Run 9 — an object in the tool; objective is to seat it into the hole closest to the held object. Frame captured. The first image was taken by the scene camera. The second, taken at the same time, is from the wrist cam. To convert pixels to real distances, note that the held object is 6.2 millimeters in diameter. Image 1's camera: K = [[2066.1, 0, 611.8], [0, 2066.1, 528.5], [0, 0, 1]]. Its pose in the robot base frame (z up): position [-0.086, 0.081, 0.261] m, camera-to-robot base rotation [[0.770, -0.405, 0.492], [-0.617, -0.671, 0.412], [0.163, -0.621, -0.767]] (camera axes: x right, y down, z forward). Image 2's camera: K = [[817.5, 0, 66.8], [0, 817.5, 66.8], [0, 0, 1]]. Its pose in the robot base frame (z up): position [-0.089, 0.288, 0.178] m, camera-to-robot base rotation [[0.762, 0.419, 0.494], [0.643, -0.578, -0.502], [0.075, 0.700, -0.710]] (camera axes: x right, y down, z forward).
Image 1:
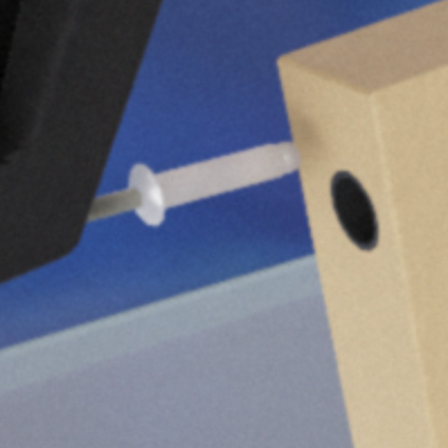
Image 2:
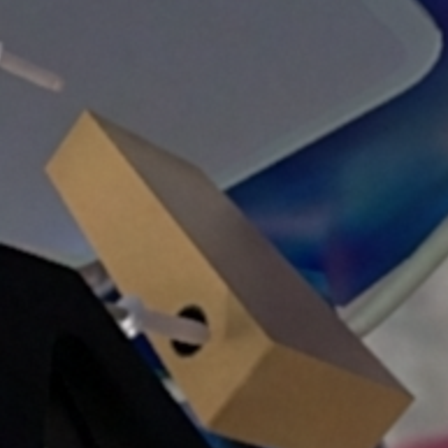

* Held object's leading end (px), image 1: [298, 154]
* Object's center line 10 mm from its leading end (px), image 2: [163, 324]
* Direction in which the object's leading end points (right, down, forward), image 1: [0.76, -0.33, 0.56]
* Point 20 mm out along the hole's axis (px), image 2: [99, 297]
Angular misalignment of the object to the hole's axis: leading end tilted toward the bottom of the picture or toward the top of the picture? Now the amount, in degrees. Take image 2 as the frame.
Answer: 4° up
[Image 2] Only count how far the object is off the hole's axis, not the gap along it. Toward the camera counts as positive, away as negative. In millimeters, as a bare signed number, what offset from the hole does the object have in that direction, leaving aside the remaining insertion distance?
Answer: 7.4
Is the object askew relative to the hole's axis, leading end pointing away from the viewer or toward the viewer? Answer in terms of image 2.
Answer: Away
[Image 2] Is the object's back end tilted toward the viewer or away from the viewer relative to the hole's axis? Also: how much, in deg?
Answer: 4° toward
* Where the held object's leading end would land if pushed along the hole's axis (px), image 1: [324, 144]
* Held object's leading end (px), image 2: [206, 335]
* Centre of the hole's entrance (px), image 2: [188, 330]
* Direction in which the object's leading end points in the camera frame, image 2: [0.74, 0.35, 0.57]
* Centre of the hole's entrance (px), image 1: [354, 211]
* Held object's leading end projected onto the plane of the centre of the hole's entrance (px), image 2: [220, 340]
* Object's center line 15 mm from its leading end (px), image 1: [168, 188]
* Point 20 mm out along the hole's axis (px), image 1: [185, 278]
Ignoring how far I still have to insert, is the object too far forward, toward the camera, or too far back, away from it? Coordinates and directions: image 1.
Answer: It's too far back.
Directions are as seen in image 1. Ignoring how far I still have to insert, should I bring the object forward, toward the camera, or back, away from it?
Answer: I should bring it forward.
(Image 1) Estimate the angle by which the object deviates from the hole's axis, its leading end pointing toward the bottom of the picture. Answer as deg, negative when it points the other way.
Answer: 5
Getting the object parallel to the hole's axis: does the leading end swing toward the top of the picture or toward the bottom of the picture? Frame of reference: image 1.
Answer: Up
